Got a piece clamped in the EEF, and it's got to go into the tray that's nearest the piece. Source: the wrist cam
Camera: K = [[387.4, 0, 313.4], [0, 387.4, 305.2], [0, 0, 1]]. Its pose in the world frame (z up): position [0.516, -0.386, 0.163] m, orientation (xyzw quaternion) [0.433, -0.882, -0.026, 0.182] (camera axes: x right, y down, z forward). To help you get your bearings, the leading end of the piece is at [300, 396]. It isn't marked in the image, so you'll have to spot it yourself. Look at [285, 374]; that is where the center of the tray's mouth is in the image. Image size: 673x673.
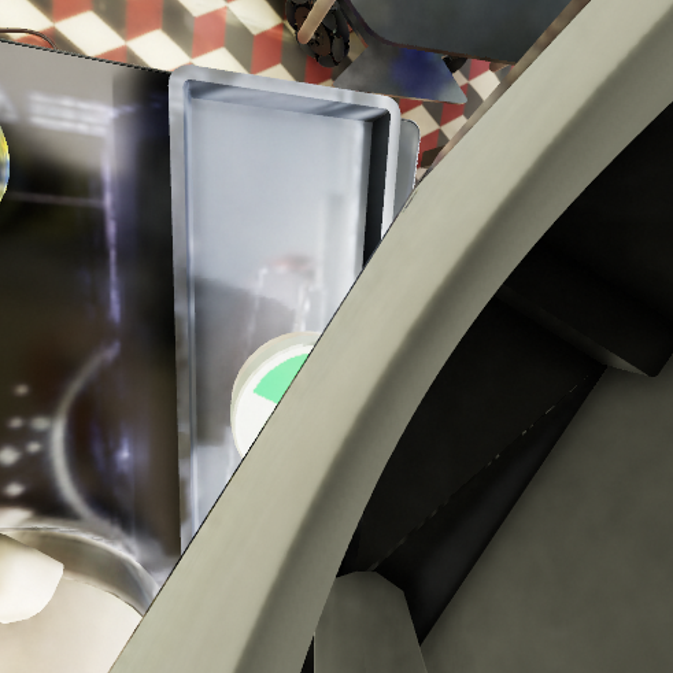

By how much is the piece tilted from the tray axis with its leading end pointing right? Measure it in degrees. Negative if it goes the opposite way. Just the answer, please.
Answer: 1
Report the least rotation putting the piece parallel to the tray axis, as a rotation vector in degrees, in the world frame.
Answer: [2, 0, 0]
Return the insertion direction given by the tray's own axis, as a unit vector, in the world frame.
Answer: [0.00, 0.00, -1.00]
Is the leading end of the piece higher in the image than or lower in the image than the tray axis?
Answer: lower
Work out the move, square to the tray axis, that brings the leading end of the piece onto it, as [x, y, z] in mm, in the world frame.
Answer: [4.1, -0.1, 0.0]
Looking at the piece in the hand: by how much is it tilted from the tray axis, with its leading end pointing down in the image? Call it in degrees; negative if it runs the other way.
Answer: -1
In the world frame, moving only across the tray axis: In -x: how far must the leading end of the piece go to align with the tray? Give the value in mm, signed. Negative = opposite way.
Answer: -4
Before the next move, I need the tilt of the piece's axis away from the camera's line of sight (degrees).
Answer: 30
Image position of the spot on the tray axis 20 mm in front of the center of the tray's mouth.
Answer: [297, 392]
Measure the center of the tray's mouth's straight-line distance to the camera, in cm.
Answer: 18.4 cm
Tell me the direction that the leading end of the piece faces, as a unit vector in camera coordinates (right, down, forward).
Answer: [-0.28, -0.22, 0.94]
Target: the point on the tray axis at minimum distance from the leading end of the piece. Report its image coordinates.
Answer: [295, 390]
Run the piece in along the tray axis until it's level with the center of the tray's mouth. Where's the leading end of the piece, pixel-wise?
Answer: [290, 381]
